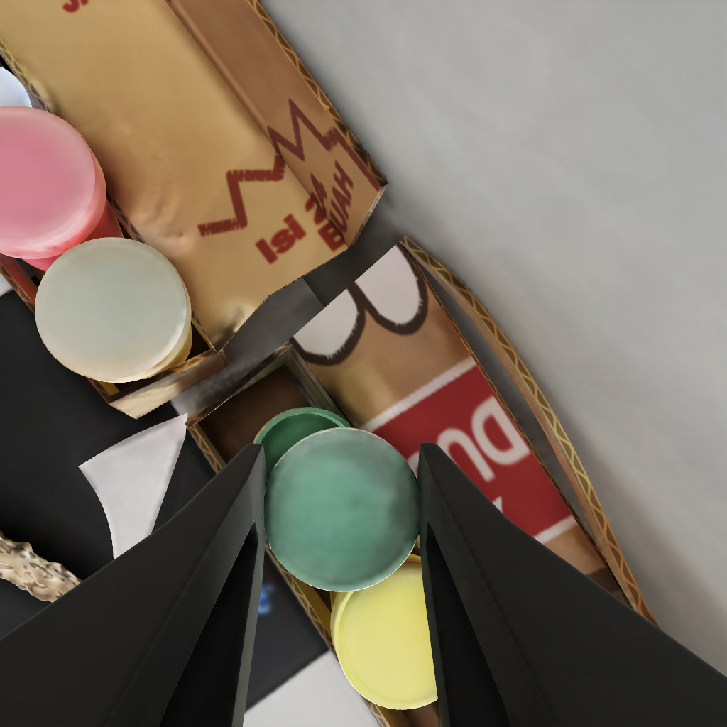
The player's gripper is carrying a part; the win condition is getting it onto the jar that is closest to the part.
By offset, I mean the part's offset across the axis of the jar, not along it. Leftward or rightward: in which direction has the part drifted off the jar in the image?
Rightward
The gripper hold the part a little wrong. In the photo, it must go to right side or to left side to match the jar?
Left side
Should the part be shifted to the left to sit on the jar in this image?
Yes
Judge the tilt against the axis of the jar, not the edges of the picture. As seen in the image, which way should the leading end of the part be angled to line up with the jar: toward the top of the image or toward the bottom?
bottom
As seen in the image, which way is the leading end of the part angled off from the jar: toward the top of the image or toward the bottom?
top
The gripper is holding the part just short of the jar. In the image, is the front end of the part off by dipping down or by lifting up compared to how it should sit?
up
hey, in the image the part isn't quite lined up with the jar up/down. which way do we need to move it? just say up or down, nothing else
up
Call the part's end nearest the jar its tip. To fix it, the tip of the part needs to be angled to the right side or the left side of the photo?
It needs to be angled to the left side.
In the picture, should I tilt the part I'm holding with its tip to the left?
Yes
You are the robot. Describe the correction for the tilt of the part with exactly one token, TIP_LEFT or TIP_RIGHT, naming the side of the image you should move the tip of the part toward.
TIP_LEFT
